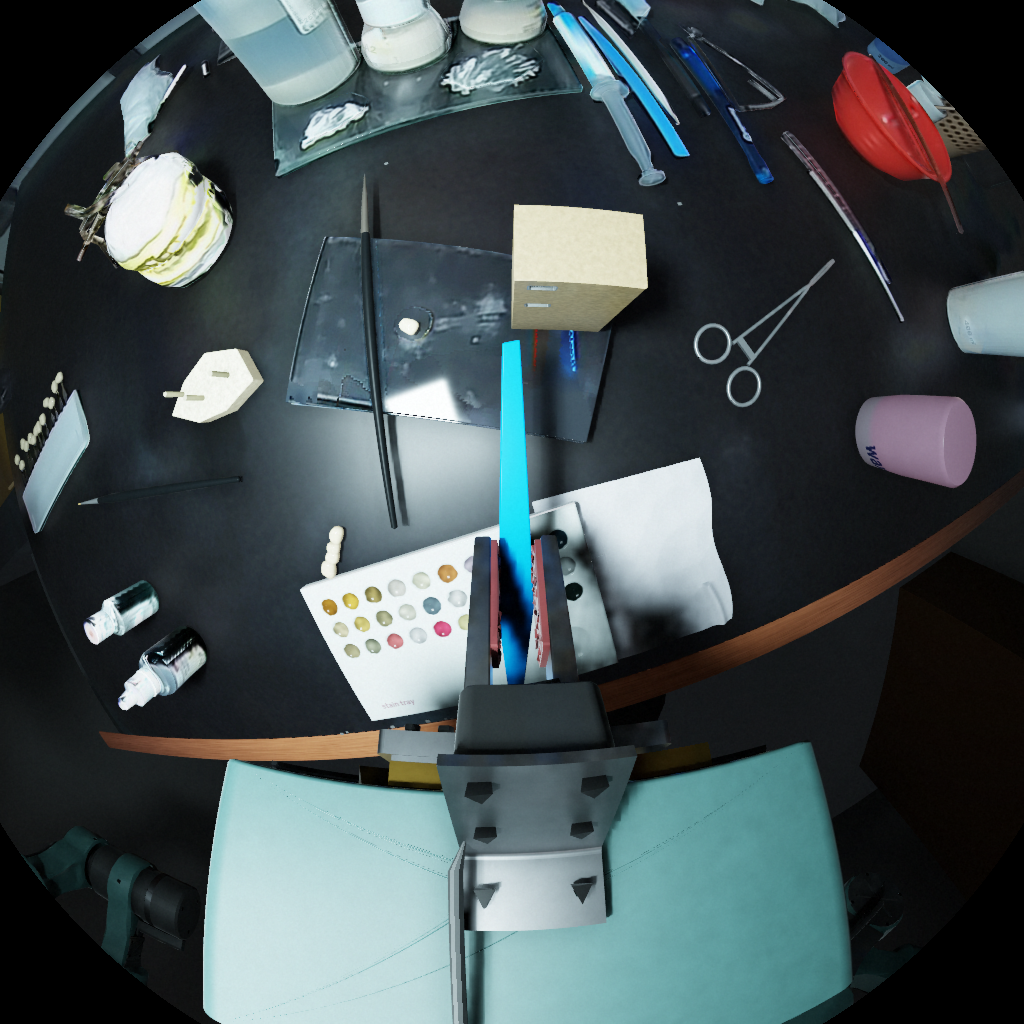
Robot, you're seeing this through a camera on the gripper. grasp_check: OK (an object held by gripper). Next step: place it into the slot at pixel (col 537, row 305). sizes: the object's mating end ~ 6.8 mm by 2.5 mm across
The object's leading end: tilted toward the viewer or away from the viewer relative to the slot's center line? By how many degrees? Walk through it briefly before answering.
Leading end at (511, 340)
50 mm back along its center line: (513, 486)
If it were straight, that would be at (510, 485)
The difference has a component of 0.2 px toward the viewer
At about 0.48 px/mm, that's 0.2 / 0.48 = 0.4 mm
Its back end leans asin(0.4 / 50) = 0° that way
Answer: 0°
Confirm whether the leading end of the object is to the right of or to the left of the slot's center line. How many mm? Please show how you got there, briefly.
Leading end at (511, 340), slot at (537, 305)
Gap along the axis ≈ 13.3 mm
Pushed straight in, it lands at (511, 303)
Its miss has a component of 26.4 px to the left
Scale that way ≈ 2.93 px/mm
Offset = 26.4 / 2.93 = 9.0 mm
Answer: Left, 9.0 mm
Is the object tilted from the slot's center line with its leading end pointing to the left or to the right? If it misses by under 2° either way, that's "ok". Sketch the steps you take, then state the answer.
Leading end at (511, 340)
50 mm back along its center line: (513, 486)
If it were straight, that would be at (510, 485)
The difference has a component of 3.1 px to the right
At about 2.9 px/mm, that's 3.1 / 2.9 = 1.1 mm
Its back end leans asin(1.1 / 50) = 1° that way, so its leading end points to the left
Answer: ok
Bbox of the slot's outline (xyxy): [525, 303, 549, 307]
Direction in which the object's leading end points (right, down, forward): [-0.02, -0.98, -0.22]
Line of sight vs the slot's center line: 74°
